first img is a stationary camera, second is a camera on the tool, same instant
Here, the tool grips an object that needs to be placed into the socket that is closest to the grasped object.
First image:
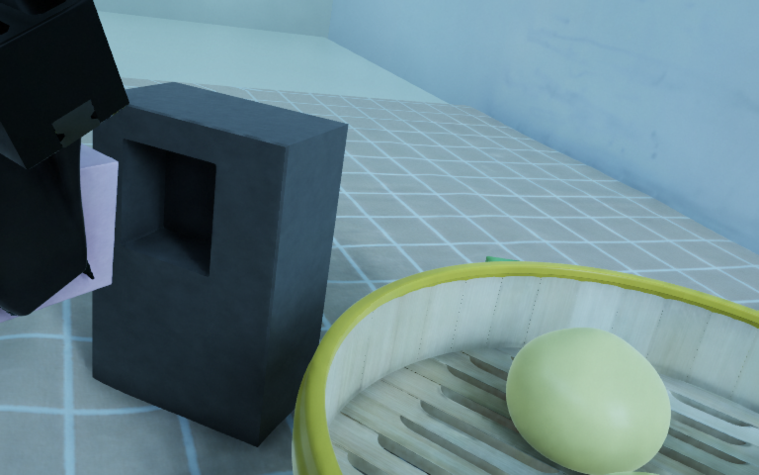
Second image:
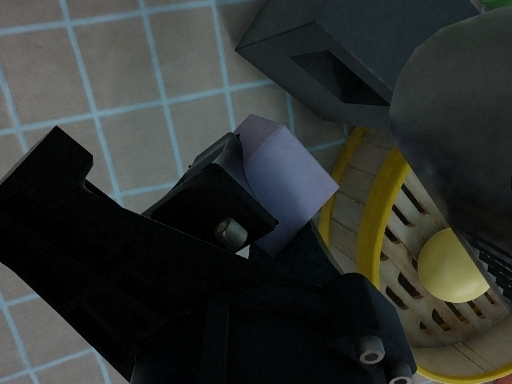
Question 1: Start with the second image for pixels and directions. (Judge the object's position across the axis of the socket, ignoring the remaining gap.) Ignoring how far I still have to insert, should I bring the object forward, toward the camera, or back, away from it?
I should bring it back.
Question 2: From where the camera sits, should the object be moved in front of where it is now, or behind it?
behind
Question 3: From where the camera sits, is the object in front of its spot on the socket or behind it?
in front
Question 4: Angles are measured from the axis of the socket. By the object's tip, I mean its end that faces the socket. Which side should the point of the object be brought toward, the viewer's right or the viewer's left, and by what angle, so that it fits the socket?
The viewer's left, 9°
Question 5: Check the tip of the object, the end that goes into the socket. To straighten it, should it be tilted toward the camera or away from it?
Toward the camera
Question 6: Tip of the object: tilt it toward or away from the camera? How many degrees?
Toward, 5°
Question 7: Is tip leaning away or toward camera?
away
